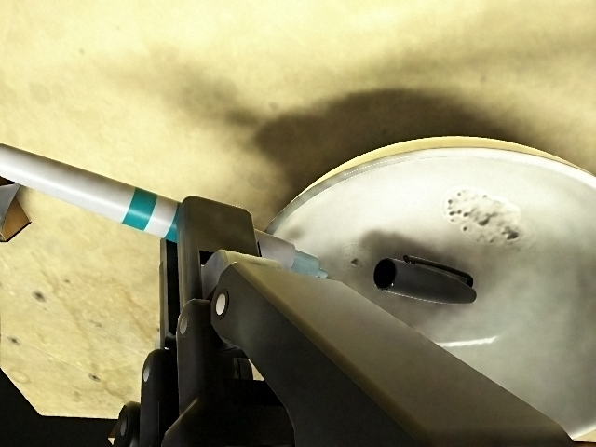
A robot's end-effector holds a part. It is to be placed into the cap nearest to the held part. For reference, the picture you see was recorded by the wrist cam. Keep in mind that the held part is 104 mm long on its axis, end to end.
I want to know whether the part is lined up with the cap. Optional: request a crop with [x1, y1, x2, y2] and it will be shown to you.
[220, 170, 440, 390]
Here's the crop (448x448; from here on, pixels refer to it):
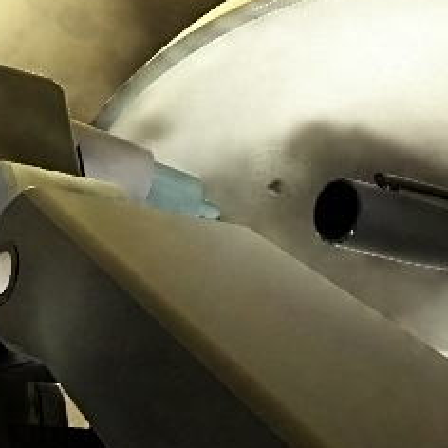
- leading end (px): [218, 213]
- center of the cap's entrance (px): [336, 210]
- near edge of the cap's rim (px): [356, 214]
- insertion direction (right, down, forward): [0.82, 0.24, 0.51]
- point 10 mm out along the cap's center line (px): [294, 199]
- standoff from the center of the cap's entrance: 23.3 mm
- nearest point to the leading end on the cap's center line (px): [234, 184]
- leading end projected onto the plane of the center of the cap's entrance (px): [320, 236]
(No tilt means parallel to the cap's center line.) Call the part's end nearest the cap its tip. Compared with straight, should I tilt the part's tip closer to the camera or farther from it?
Farther from the camera.
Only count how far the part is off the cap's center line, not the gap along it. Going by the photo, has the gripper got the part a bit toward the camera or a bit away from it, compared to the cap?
A bit away from the camera, 2.5 mm.
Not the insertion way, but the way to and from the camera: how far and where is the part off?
2.5 mm too far from the camera
